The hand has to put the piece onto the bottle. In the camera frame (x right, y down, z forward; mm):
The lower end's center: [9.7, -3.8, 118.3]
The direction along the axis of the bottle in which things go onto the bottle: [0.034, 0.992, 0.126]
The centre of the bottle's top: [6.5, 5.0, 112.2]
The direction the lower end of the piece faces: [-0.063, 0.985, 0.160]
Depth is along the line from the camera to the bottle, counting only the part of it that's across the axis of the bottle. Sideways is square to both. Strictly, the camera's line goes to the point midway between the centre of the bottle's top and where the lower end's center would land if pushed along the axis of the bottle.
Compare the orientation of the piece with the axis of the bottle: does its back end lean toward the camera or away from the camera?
toward
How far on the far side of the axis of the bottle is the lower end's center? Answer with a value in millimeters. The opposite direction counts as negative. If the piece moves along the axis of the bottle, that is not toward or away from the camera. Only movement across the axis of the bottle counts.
7
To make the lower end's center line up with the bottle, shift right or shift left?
left
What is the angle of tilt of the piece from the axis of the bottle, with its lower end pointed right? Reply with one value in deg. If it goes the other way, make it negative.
-6
